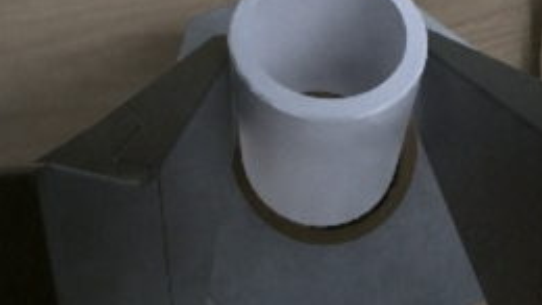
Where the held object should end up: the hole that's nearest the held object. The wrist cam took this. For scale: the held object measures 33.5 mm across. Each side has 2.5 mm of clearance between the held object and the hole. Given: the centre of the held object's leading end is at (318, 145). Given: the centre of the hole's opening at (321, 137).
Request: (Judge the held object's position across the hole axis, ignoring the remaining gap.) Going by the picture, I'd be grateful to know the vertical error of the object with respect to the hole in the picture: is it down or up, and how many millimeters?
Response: Down, 3 mm

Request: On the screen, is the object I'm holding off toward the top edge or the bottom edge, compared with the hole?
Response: bottom

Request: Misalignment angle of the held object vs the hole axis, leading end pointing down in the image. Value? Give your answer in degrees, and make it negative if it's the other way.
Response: +20

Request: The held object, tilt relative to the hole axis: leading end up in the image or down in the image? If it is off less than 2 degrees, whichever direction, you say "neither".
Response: down

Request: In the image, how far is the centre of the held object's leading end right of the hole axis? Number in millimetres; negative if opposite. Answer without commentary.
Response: 0
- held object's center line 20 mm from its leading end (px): (322, 95)
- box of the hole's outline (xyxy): [241, 56, 405, 229]
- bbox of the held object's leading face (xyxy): [242, 78, 395, 227]
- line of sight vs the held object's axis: 27 degrees

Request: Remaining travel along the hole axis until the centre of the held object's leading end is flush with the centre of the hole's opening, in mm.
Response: Can't tell exactly when looking along the axis: about 4 to 19 mm. A look from the side would settle it.
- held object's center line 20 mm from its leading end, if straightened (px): (310, 132)
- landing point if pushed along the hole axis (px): (321, 149)
